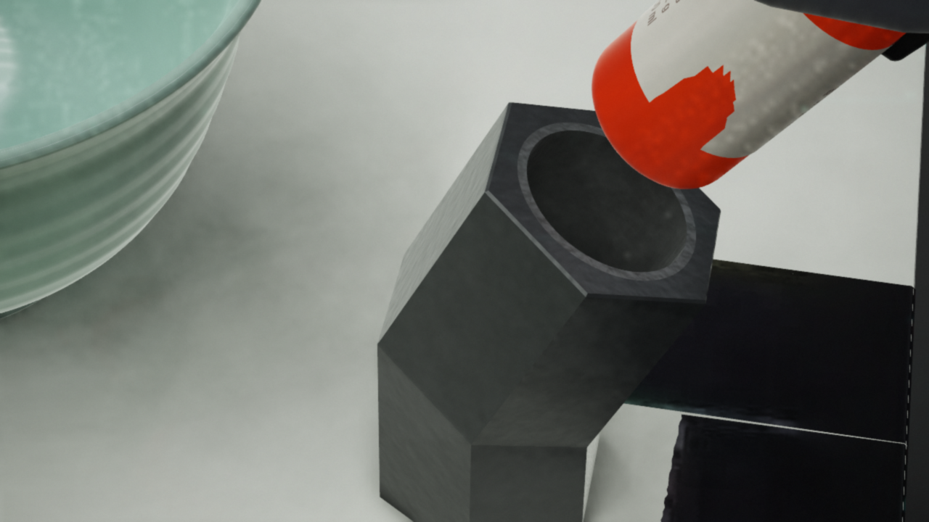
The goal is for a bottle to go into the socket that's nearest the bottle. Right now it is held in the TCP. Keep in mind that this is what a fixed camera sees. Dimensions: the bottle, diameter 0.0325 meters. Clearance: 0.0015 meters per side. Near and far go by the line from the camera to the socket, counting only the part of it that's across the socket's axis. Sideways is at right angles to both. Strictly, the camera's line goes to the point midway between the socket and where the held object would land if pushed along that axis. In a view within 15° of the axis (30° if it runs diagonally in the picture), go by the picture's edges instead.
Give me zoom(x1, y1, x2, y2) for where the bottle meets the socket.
zoom(430, 0, 920, 490)
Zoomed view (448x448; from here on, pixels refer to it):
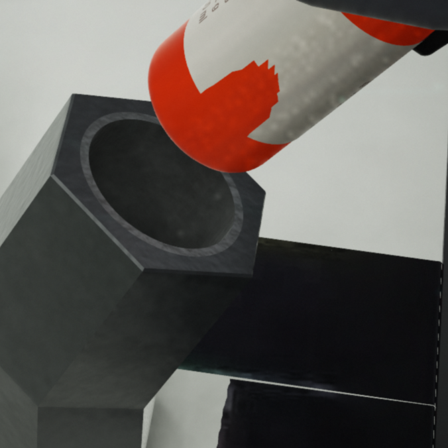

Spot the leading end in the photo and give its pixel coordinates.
(203, 110)

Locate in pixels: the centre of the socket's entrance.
(162, 182)

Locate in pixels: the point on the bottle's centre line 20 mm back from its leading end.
(264, 60)

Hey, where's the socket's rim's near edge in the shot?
(130, 225)

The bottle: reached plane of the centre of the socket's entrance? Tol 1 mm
no

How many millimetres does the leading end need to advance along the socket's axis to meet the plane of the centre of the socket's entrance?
27.2 mm

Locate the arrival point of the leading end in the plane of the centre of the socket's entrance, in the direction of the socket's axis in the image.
(140, 194)

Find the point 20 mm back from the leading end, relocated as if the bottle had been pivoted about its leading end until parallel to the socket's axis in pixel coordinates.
(253, 44)

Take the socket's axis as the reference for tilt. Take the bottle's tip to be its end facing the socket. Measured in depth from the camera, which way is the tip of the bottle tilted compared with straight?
Away from the camera

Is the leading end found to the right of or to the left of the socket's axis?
left

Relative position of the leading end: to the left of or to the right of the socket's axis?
left

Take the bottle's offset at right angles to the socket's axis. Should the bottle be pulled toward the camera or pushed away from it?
pushed

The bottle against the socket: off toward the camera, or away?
toward the camera

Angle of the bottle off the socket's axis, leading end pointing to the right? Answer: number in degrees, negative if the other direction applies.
-10

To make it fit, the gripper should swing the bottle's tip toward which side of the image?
Right
